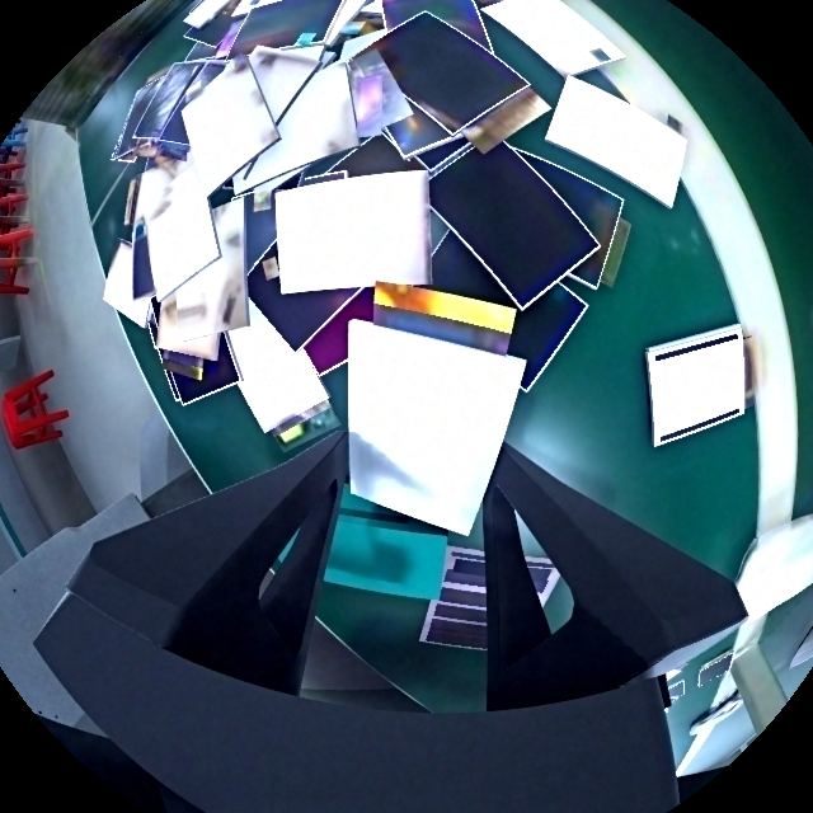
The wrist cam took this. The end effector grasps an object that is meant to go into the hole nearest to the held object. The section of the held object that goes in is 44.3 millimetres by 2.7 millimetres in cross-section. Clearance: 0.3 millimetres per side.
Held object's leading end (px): (408, 512)
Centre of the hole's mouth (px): (352, 512)
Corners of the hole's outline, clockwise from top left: (302, 500), (410, 517), (408, 524), (299, 506)
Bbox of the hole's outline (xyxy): [299, 500, 410, 524]
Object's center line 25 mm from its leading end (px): (416, 460)
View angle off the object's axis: 38°
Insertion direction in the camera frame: [0.03, 0.83, 0.55]
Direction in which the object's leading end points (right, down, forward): [-0.09, 0.83, 0.55]
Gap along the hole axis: 11 mm
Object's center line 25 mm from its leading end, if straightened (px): (406, 460)
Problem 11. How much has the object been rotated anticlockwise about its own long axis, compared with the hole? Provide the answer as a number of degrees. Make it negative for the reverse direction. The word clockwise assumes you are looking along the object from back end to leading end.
-12
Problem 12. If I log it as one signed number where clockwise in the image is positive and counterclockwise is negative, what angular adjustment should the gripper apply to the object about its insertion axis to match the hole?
-12°
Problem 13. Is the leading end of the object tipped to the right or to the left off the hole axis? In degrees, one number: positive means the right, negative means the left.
-7
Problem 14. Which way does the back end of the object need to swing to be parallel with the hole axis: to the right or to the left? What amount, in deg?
Left, 7°
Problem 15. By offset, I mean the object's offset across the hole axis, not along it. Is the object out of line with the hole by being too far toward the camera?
Yes
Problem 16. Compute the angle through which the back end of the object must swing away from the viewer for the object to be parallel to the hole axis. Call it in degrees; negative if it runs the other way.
1
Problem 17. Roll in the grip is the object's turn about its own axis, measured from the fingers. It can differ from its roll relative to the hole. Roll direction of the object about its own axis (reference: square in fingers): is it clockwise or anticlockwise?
Clockwise
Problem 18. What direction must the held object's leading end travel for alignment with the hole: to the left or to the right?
Left
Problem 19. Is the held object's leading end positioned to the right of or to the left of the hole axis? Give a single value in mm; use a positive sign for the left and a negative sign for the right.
-20
